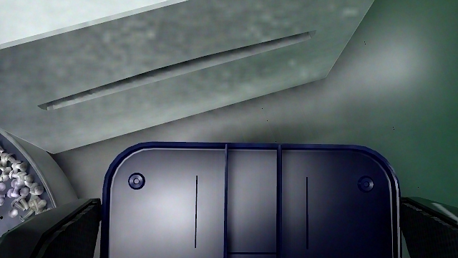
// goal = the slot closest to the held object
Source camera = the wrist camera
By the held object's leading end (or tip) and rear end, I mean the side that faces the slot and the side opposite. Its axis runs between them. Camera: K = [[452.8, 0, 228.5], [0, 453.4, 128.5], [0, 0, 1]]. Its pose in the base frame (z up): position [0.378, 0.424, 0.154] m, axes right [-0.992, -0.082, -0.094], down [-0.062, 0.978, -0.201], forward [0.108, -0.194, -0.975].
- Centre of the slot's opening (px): [180, 68]
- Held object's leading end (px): [251, 142]
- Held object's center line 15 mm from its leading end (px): [251, 207]
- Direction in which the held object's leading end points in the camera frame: [0.01, -0.99, 0.10]
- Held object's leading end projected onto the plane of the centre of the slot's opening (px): [224, 55]
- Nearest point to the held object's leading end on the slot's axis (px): [205, 156]

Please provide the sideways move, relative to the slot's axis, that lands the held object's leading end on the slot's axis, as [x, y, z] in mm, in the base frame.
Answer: [10.6, 4.1, 0.4]

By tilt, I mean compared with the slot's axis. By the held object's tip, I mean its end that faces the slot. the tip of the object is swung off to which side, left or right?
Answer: right

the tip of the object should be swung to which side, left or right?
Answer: left

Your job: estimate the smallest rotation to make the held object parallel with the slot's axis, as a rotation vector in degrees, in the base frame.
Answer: [5, 2, 18]

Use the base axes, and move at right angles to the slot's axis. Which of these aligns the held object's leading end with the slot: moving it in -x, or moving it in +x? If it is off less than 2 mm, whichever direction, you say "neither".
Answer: +x

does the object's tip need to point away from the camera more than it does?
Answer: yes

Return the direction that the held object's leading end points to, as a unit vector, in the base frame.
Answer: [0.06, -0.99, 0.10]
